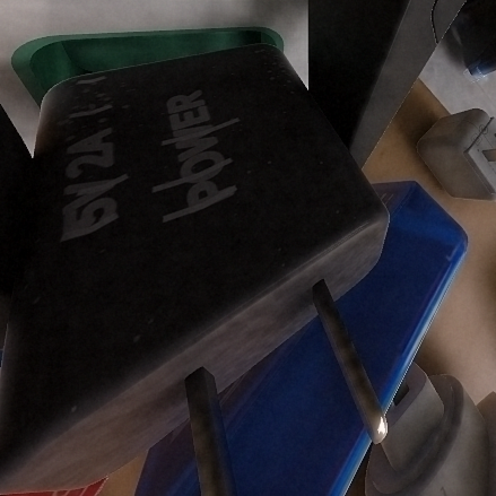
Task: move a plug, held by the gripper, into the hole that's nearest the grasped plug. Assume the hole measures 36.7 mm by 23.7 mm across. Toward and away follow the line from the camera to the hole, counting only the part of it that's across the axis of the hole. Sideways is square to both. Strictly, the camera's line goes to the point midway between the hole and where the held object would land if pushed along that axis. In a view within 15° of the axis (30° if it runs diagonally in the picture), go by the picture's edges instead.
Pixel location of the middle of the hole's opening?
(182, 77)
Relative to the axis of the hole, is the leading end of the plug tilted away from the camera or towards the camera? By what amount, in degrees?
Away, 8 degrees
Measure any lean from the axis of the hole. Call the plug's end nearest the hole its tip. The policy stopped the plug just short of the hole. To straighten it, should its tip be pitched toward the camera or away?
Its tip should be pitched toward the camera.
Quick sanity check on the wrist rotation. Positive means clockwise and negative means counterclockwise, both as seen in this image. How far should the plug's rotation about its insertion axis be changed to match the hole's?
5°
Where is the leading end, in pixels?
(194, 97)
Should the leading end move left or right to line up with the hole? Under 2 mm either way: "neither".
neither
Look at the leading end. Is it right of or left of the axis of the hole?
Right
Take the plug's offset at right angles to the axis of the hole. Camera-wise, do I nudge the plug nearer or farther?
farther
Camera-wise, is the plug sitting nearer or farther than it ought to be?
nearer
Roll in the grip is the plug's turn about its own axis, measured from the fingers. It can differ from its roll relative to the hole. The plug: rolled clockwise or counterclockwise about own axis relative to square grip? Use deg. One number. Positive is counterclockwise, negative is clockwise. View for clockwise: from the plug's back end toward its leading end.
+5
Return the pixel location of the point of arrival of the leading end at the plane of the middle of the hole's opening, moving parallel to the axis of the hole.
(191, 73)
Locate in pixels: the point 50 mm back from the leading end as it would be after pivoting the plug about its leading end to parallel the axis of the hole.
(242, 408)
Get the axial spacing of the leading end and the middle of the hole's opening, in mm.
7.2 mm
